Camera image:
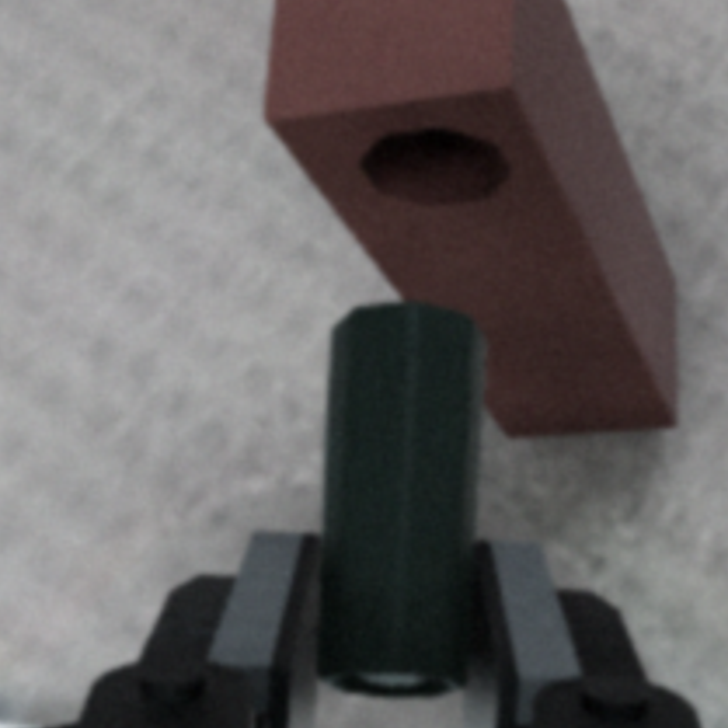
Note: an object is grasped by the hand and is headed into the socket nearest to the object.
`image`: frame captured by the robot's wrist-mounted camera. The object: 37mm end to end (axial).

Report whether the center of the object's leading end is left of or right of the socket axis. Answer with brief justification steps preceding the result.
Leading end at (408, 332), socket at (435, 168)
Gap along the axis ≈ 23.3 mm
Pushed straight in, it lands at (420, 137)
Its miss has a component of 16.5 px left
Scale that way ≈ 9.05 px/mm
Offset = 16.5 / 9.05 = 1.8 mm
Answer: left

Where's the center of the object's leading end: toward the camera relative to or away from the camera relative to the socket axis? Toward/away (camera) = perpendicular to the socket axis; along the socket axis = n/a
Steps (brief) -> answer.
Leading end at (408, 332), socket at (435, 168)
Gap along the axis ≈ 23.3 mm
Pushed straight in, it lands at (420, 137)
Its miss has a component of 30.6 px toward the camera
Scale that way ≈ 4.7 px/mm
Offset = 30.6 / 4.7 = 6.5 mm
Answer: toward

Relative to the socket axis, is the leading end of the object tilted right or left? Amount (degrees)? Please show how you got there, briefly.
Leading end at (408, 332)
30 mm back along its center line: (395, 617)
If it were straight, that would be at (391, 617)
The difference has a component of 4.2 px right
At about 10.41 px/mm, that's 4.2 / 10.41 = 0.4 mm
Its back end leans asin(0.4 / 30) = 1° that way, so its leading end points left
Answer: left, 1 deg

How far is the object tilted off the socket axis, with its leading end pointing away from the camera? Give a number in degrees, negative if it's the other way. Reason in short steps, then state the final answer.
If it were straight, the object would be seen about 66° from end-on
It's seen about 66° from end-on
Its back end leans 66 - 66 = 0°
Answer: 0

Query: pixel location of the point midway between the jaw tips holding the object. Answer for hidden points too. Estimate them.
(391, 655)

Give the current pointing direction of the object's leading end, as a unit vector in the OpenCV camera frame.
[0.05, -0.93, 0.37]

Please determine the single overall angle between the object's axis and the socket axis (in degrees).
1 deg
